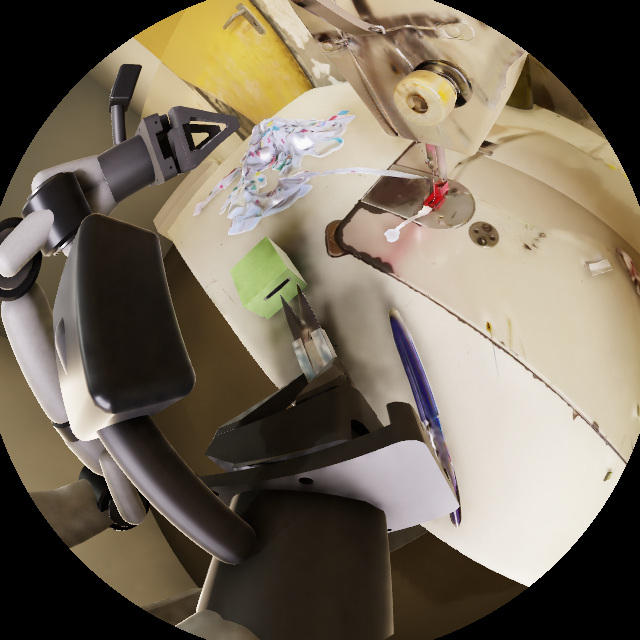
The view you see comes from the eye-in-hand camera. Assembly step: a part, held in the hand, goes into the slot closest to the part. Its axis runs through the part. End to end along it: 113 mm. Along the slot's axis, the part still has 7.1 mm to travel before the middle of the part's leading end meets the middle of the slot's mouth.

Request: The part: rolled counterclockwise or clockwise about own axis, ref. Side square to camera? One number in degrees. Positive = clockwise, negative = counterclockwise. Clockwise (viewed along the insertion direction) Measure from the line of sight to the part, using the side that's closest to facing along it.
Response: -21.3

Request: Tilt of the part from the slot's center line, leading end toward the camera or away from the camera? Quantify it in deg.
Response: 11.1 degrees toward

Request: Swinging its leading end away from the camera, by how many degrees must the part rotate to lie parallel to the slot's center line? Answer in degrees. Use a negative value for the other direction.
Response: 11.1

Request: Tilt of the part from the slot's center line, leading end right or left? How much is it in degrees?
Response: 7.2 degrees right

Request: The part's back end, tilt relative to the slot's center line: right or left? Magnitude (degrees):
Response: 7.2 degrees left

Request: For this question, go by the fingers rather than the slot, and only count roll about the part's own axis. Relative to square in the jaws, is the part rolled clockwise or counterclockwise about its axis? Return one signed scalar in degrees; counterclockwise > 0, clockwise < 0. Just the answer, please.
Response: 0.9

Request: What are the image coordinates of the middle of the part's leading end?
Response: (288, 288)

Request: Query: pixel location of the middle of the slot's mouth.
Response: (277, 289)

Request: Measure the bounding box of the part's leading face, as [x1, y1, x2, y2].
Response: [279, 282, 297, 294]

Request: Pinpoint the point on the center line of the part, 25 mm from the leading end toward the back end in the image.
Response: (300, 316)

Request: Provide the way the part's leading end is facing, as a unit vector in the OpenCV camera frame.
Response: [-0.39, -0.86, 0.32]

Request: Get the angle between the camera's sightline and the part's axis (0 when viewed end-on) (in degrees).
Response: 61.2

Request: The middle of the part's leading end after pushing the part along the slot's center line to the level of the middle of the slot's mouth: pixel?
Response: (285, 282)

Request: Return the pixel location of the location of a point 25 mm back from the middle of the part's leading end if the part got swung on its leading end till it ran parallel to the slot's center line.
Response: (302, 311)

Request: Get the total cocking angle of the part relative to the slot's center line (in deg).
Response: 13.3
